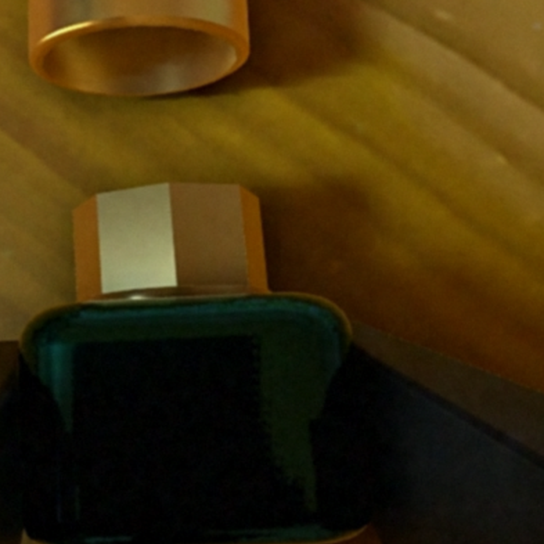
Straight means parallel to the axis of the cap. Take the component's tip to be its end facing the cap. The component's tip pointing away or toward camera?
away
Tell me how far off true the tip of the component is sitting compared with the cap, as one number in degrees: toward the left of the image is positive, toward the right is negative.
2°
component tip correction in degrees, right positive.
2
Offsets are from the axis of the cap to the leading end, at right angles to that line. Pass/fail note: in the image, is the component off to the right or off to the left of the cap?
Off to the right
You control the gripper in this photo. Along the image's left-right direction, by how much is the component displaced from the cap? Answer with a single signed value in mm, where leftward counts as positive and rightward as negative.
-3.0 mm
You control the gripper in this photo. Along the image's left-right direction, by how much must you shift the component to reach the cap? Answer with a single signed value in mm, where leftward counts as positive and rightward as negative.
+3.0 mm
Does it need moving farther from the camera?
No.
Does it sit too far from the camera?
Yes.
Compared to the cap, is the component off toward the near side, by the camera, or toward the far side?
Toward the far side, 2.9 mm.
